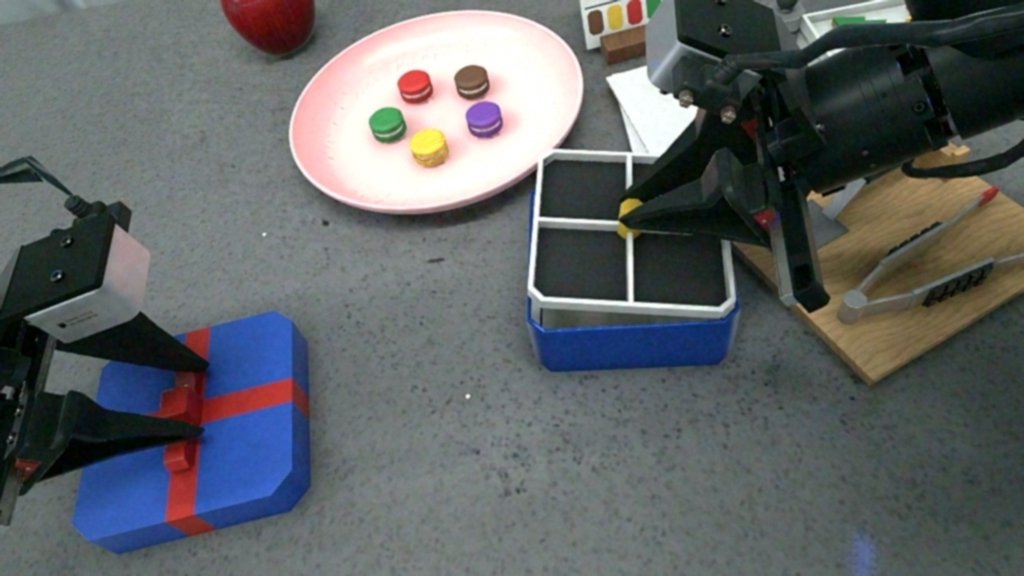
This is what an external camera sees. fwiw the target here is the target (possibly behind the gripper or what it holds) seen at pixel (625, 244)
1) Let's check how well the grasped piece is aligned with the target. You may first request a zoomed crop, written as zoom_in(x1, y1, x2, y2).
zoom_in(400, 80, 820, 500)
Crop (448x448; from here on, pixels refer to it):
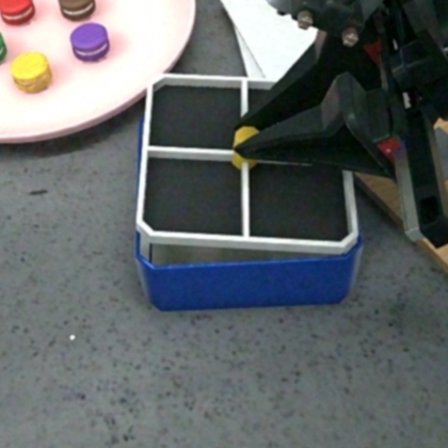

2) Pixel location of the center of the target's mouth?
(240, 175)

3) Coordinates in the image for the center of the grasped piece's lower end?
(243, 163)

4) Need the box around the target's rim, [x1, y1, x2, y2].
[138, 95, 361, 266]

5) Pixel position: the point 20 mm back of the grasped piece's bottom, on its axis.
(248, 139)

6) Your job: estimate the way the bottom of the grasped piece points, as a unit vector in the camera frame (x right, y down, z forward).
[0.03, 0.54, 0.84]

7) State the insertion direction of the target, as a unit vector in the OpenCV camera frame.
[0.15, 0.58, 0.80]

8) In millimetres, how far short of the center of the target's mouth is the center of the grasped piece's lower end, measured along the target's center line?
12 mm

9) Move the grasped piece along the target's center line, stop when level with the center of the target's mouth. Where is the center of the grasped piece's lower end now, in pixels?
(243, 176)

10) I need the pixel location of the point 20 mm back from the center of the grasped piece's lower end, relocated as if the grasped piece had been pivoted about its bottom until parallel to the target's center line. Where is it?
(243, 138)

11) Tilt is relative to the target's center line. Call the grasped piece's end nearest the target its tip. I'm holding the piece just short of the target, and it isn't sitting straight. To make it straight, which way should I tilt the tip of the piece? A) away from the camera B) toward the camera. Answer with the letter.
B

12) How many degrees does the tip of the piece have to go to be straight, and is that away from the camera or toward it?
3°, toward the camera

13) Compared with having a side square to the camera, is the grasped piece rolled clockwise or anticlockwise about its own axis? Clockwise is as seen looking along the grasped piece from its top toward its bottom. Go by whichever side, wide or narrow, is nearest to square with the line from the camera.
anticlockwise

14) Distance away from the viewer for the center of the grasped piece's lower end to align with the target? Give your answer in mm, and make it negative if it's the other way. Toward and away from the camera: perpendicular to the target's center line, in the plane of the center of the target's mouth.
1

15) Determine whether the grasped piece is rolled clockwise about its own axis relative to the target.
yes

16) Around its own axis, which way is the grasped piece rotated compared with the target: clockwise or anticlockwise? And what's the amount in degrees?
clockwise, 3°
